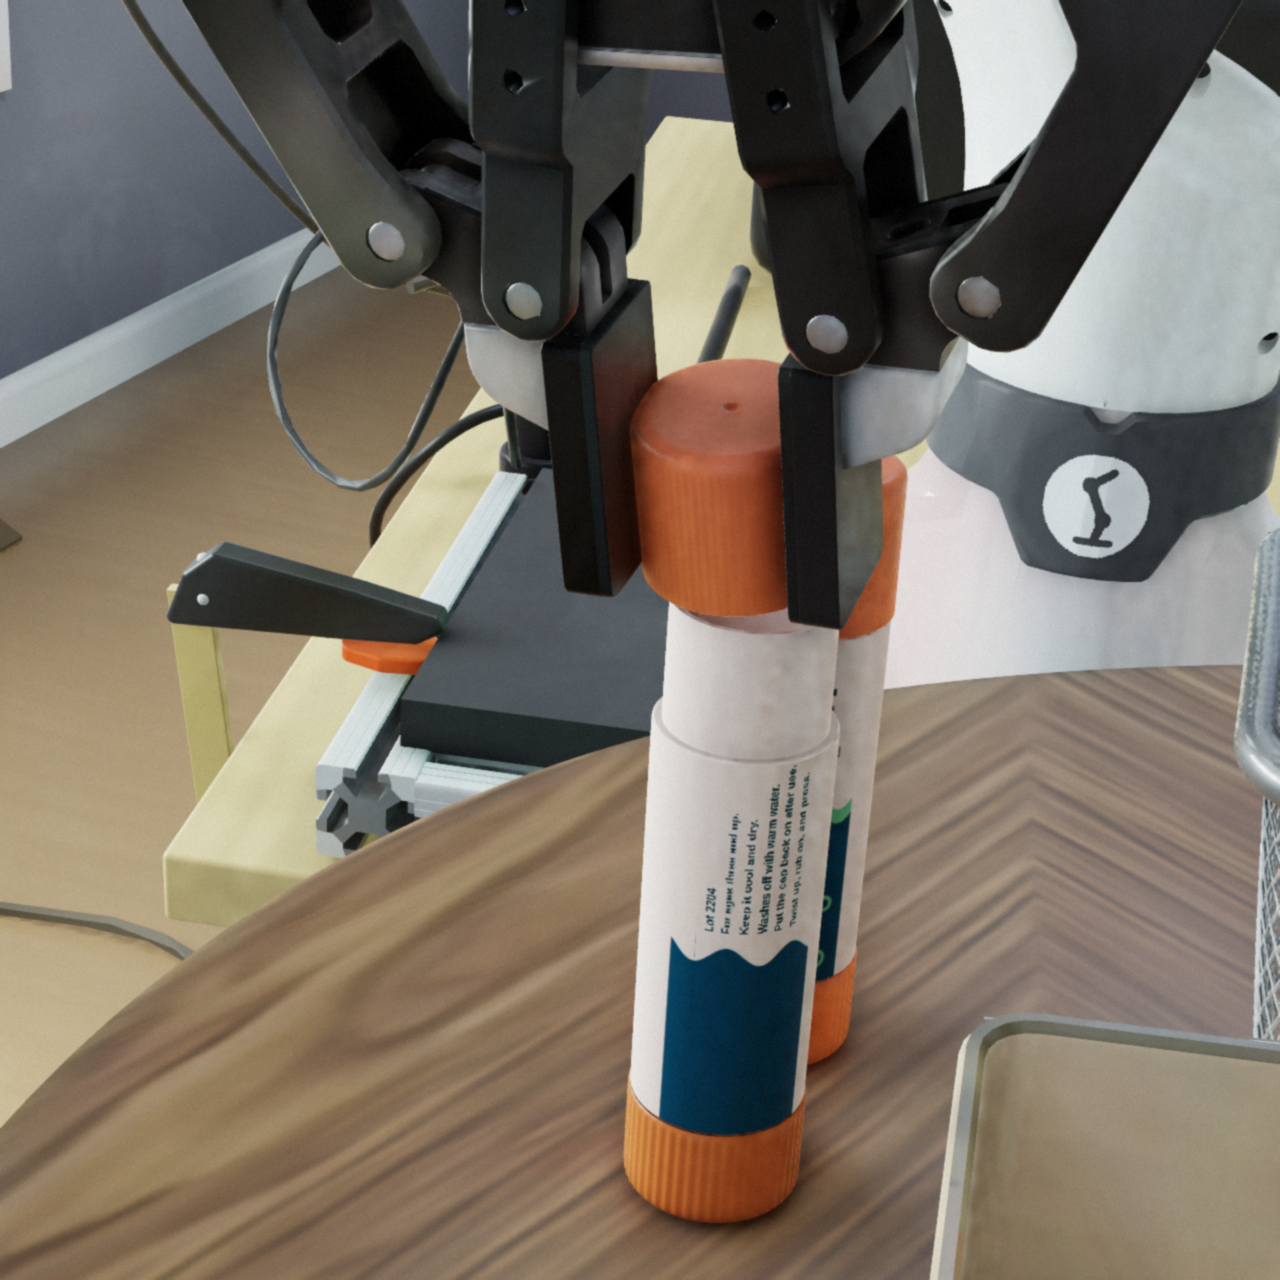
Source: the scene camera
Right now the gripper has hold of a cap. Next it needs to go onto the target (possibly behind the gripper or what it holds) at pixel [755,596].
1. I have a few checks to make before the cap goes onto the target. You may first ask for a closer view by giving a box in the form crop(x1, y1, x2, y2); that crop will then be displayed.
crop(580, 350, 1010, 780)
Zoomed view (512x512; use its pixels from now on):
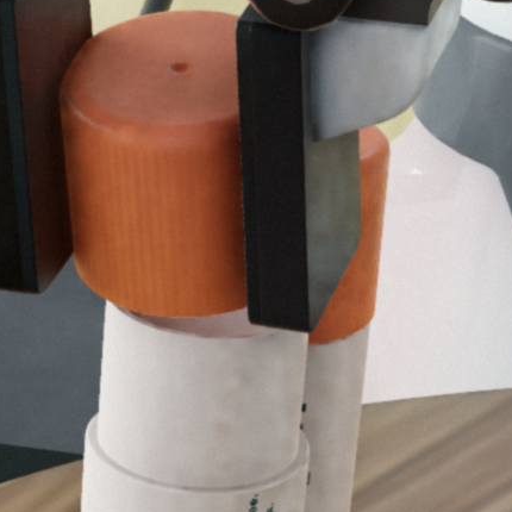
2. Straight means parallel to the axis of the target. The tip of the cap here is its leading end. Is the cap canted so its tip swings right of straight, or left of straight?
Right
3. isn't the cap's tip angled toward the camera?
no
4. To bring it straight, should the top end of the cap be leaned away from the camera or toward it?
Lean it 12 degrees away from the camera.
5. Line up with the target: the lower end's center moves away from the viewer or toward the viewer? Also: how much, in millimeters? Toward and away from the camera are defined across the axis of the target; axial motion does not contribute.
Away, 0.3 mm
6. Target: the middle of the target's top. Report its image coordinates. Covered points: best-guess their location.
[209, 293]
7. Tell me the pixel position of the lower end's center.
[192, 247]
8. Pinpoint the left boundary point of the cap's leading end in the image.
[73, 250]
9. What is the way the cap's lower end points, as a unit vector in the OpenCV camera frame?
[0.08, 0.80, 0.60]
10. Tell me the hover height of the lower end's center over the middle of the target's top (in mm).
5.7 mm
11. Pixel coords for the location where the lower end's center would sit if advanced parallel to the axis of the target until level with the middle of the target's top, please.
[189, 293]
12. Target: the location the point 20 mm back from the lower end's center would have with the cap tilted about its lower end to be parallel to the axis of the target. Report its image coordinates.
[205, 85]
